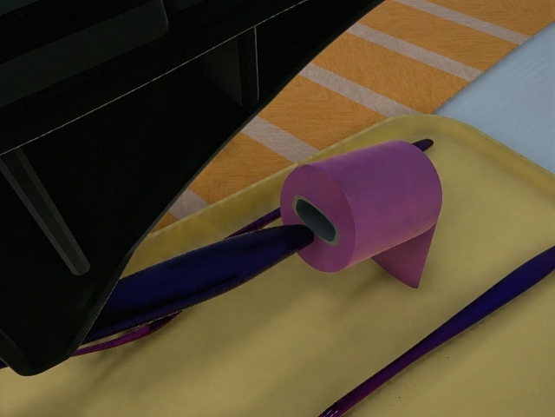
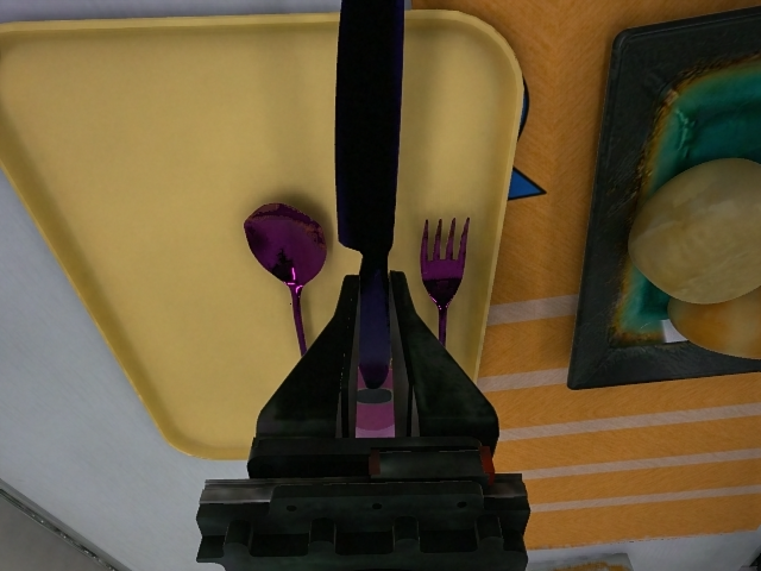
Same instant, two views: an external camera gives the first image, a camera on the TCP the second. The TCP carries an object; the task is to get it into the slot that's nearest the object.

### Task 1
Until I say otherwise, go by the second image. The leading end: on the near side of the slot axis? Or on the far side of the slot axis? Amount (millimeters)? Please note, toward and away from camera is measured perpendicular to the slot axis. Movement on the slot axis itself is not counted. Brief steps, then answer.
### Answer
The second image: leading end at (373, 387), slot at (373, 396)
The first image: leading end at (311, 231), slot at (315, 220)
Let g be the gap along the axis, d the offset away from the second image's camera, and s the offset to the right in the second image
s ≈ 0.3 mm
In the second image it looks 4.5 mm out along the axis: 0.39 g + 0.92 d = 4.5
In the first image it looks 2.5 mm out along the axis: 0.78 g + 0.44 d + 0.45 s = 2.5
Solving: g = 0.4 mm, d = 4.7 mm
Answer: Far side, 4.7 mm
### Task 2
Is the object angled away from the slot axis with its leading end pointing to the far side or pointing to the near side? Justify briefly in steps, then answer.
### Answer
Leading end at (373, 387)
50 mm back along its center line: (372, 336)
If it were straight, that would be at (369, 340)
The difference has a component of 3.9 px to the far side
At about 1.95 px/mm, that's 3.9 / 1.95 = 2.0 mm
Its back end leans asin(2.0 / 50) = 2° that way, so its leading end points to the near side
Answer: Near side
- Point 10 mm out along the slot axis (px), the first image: (292, 228)
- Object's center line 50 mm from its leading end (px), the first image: (177, 282)
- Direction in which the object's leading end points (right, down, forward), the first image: [0.80, -0.27, 0.54]
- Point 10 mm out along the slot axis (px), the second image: (372, 388)
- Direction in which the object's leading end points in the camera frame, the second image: [-0.01, 0.61, 0.79]
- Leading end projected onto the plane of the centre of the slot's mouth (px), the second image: (373, 387)
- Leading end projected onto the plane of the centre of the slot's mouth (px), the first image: (312, 231)
